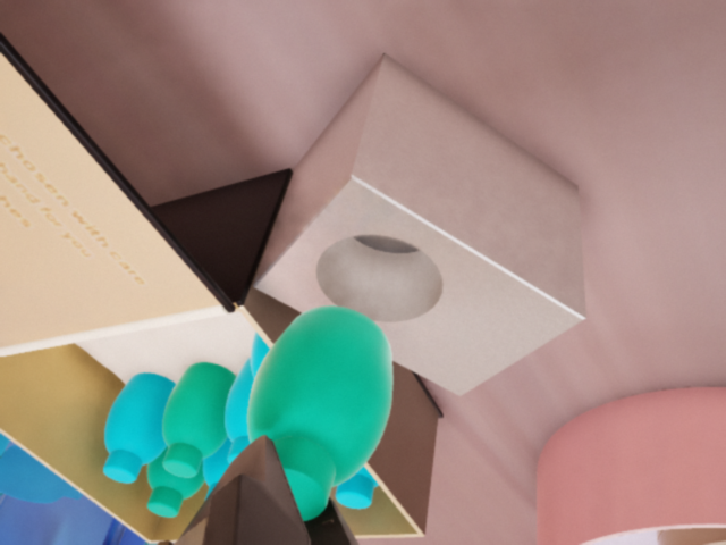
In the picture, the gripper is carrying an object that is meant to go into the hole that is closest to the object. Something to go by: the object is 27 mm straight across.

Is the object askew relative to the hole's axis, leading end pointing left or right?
right
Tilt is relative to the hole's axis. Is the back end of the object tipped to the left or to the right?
left
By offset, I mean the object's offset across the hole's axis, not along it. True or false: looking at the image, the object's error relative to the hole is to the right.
False
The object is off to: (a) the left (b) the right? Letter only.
a
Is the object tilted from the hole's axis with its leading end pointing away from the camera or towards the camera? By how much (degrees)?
away, 15.3°
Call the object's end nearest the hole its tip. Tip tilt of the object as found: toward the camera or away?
As found, the tip is tilted 15.3° away from the camera.
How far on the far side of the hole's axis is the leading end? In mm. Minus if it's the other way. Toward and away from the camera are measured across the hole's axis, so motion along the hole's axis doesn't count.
-2.7
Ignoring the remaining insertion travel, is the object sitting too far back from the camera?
No.
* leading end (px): (339, 347)
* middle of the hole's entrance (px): (378, 281)
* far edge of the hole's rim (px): (369, 320)
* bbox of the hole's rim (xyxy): [316, 234, 443, 322]
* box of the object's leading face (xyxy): [286, 302, 393, 390]
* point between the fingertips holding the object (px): (286, 473)
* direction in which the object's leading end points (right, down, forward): [0.18, -0.51, 0.84]
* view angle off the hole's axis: 48.5°
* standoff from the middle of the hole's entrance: 23.4 mm
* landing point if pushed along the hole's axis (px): (357, 268)
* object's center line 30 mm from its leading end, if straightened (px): (309, 476)
